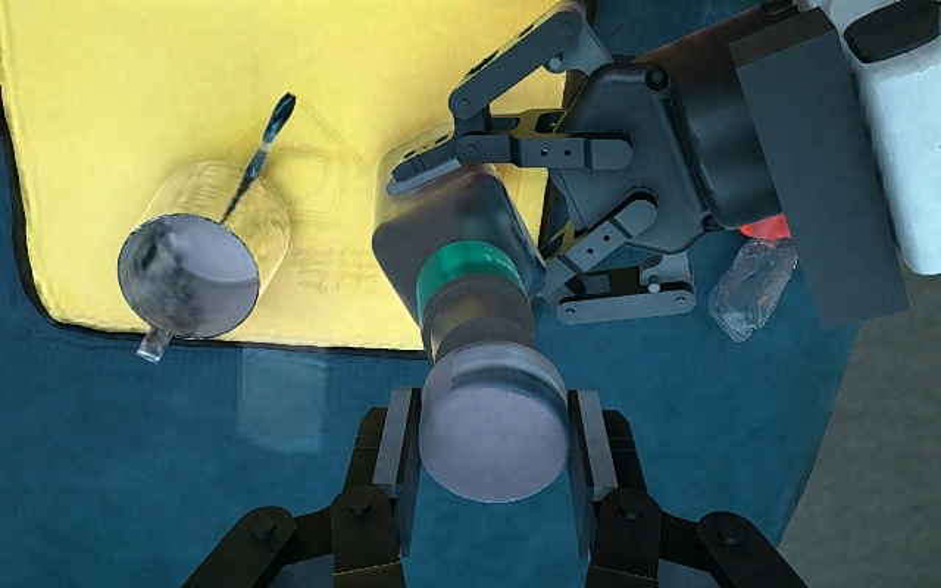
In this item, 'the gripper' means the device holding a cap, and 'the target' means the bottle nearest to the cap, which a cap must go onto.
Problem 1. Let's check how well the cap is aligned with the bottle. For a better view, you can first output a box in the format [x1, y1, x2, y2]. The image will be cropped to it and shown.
[350, 250, 620, 520]
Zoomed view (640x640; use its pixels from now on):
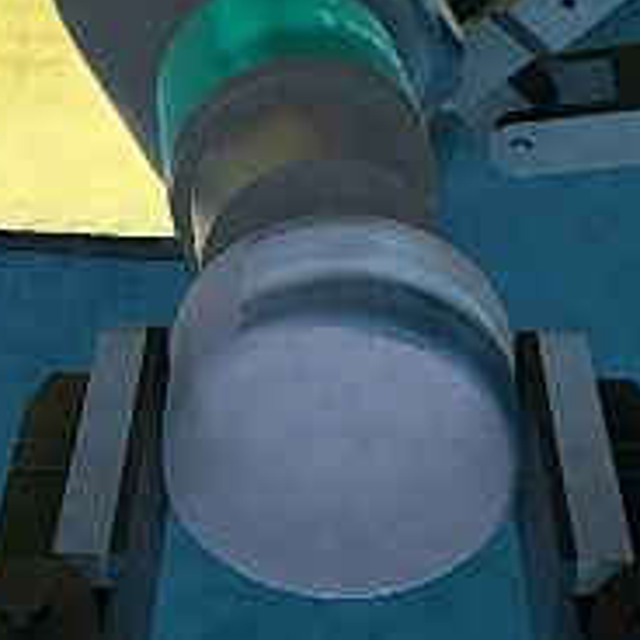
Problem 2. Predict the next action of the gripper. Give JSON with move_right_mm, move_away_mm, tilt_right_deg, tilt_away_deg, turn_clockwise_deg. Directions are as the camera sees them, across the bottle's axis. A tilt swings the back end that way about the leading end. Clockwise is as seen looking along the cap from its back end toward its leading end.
{"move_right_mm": 0.3, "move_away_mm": 0.7, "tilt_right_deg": 8, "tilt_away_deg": -3, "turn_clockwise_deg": 0}
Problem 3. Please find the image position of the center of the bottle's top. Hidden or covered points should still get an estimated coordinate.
(324, 269)
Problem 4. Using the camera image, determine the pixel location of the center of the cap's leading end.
(341, 354)
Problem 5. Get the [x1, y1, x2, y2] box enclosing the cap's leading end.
[172, 211, 512, 484]
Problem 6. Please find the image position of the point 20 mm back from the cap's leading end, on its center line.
(340, 469)
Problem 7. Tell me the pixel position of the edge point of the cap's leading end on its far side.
(371, 482)
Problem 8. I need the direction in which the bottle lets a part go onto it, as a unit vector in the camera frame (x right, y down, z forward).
[-0.09, -0.42, 0.90]
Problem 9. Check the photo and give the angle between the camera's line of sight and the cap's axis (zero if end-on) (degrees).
37°
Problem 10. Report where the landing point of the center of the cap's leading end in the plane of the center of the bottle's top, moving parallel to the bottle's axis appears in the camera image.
(321, 265)
